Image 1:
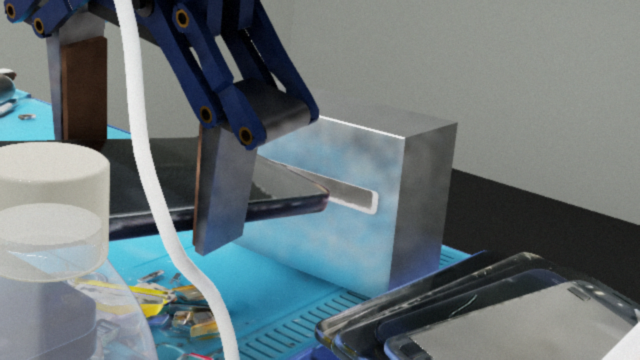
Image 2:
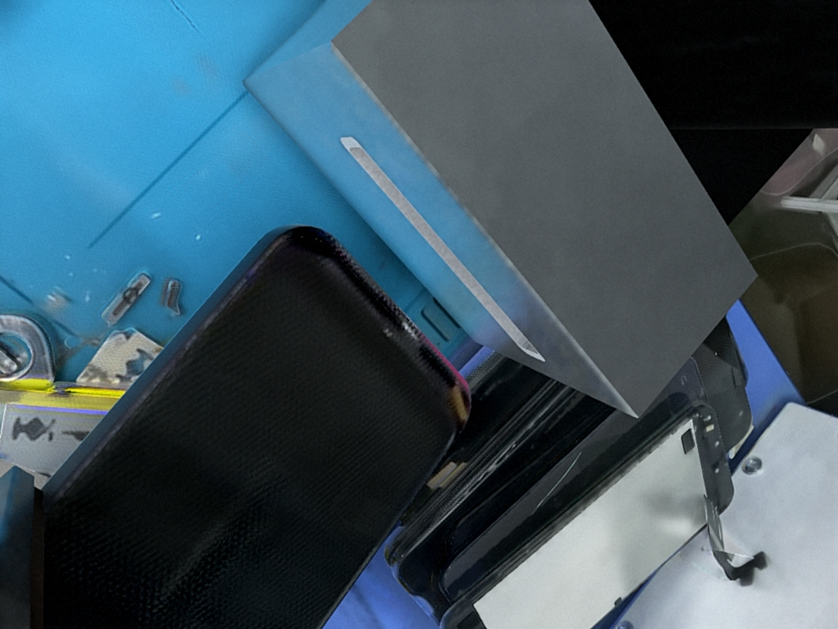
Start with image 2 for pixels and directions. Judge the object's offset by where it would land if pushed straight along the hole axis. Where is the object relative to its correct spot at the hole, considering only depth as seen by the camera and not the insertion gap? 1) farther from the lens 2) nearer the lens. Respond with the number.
2
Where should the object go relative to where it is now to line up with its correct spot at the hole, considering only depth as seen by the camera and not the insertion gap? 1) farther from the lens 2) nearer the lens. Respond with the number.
1
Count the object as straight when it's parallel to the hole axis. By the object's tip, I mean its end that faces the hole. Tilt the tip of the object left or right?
Right
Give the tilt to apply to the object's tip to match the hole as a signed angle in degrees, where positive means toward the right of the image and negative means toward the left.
+5°
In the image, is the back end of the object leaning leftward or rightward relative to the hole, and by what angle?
Rightward, 5°
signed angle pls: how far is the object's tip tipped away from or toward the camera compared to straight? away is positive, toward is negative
+8°
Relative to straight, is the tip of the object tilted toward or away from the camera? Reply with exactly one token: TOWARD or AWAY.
AWAY
